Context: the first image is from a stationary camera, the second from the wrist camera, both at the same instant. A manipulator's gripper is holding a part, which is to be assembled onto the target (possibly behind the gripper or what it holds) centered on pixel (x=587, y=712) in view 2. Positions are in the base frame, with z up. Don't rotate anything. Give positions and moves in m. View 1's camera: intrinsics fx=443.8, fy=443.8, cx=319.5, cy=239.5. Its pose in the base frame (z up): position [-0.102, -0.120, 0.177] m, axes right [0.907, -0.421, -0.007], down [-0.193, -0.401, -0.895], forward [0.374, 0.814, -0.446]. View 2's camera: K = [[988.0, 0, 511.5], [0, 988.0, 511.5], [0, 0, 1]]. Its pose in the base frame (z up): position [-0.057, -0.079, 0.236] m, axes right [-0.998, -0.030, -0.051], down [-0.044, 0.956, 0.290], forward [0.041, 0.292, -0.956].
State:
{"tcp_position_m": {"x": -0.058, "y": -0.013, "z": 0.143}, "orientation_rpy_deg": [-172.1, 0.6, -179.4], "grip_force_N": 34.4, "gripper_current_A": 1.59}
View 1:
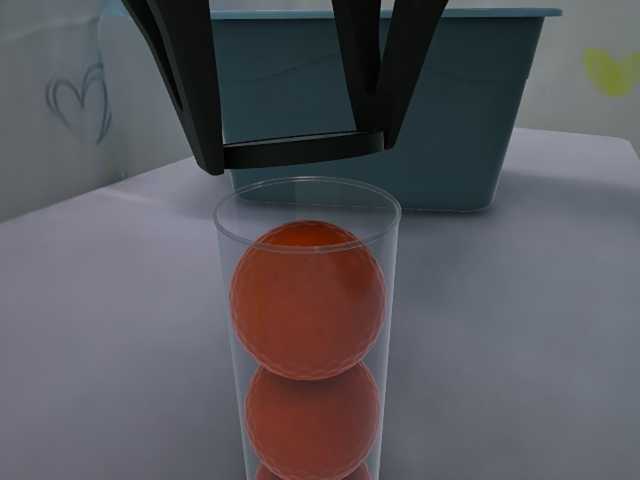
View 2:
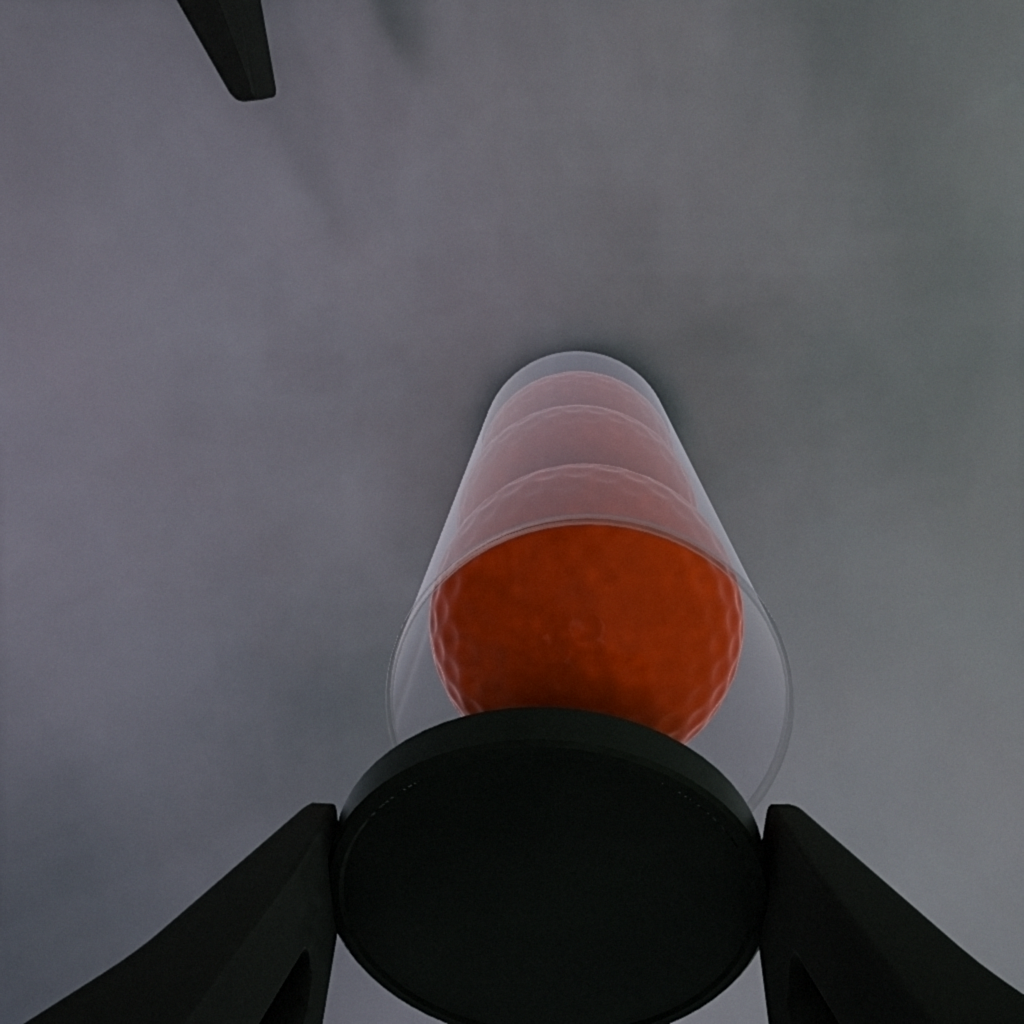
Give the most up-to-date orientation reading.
[-172.1, 0.6, -179.4]
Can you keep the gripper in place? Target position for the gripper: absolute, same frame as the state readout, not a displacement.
{"x": -0.058, "y": -0.013, "z": 0.143}
